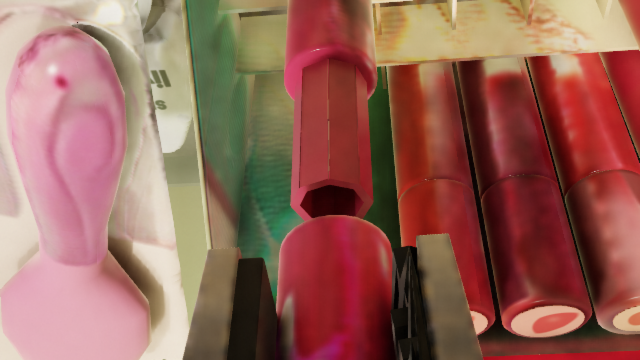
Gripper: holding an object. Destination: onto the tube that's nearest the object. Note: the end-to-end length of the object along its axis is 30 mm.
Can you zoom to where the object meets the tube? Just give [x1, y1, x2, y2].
[170, 100, 430, 360]
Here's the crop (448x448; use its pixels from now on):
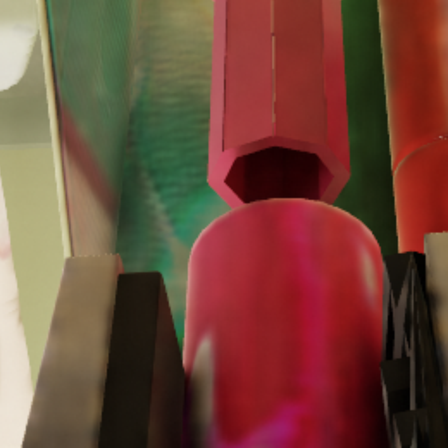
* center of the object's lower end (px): [285, 264]
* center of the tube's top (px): [278, 179]
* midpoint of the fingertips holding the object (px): [282, 341]
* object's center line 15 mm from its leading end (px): [289, 405]
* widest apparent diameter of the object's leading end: 193 px
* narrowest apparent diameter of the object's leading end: 131 px
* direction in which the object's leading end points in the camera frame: [0.00, -0.65, 0.76]
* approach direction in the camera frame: [0.00, -0.79, 0.61]
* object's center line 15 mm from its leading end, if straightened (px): [287, 425]
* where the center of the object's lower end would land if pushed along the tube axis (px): [284, 192]
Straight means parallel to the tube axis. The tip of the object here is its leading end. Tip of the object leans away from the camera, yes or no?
Yes
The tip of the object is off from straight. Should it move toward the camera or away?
toward
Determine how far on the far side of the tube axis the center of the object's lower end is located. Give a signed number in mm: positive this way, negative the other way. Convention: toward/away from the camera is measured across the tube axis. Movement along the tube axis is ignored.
2.1
